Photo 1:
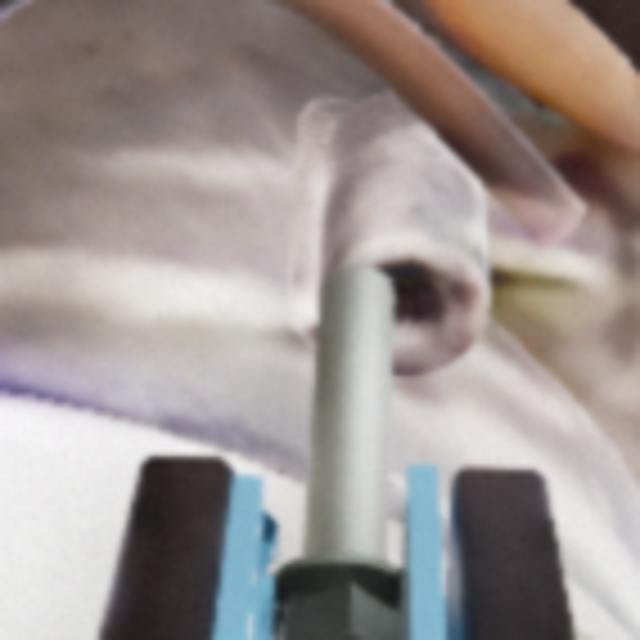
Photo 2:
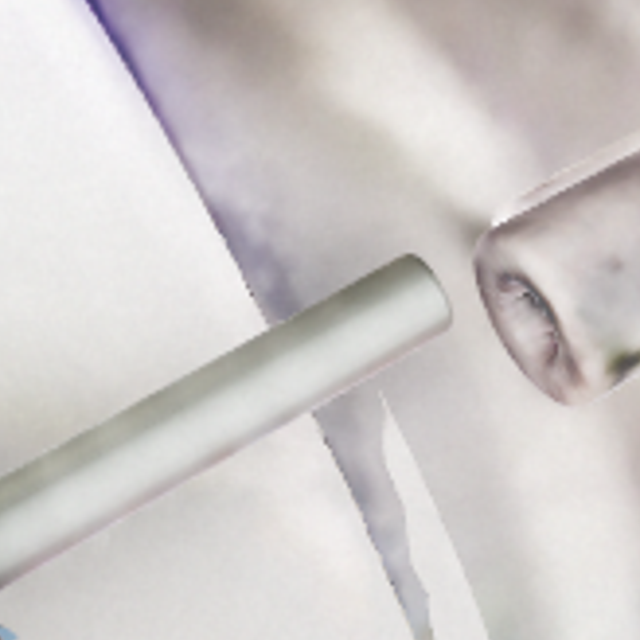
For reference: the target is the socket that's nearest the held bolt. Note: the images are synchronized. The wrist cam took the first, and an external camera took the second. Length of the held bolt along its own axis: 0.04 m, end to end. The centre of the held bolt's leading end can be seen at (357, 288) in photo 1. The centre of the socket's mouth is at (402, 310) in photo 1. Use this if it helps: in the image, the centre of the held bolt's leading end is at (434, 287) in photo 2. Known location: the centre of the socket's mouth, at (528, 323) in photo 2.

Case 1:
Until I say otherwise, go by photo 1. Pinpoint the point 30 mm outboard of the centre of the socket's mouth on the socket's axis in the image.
(394, 545)
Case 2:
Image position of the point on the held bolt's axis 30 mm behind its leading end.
(343, 567)
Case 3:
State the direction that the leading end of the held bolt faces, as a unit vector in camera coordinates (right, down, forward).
[0.04, -0.58, 0.81]
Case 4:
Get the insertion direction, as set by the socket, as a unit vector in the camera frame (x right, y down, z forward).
[0.05, -0.49, 0.87]
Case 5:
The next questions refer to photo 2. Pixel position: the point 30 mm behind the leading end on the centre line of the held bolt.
(9, 527)
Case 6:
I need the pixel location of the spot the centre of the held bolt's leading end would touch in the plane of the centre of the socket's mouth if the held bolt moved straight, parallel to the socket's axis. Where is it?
(521, 243)
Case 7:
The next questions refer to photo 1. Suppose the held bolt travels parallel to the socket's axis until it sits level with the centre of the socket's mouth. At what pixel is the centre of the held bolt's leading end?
(360, 240)
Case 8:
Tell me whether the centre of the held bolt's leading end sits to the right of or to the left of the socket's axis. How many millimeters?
Left, 3.8 mm
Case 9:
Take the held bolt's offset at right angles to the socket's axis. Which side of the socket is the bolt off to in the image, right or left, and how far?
Left, 3.8 mm
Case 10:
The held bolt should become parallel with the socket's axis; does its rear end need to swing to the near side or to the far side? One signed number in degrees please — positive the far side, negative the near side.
-6
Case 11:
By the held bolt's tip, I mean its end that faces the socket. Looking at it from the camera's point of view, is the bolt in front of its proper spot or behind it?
front
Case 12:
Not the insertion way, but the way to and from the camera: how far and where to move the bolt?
6.9 mm farther from the camera
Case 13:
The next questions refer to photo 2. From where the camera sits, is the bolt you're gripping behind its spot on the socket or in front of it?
In front
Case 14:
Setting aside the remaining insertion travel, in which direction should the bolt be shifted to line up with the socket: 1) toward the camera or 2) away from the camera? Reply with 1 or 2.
2
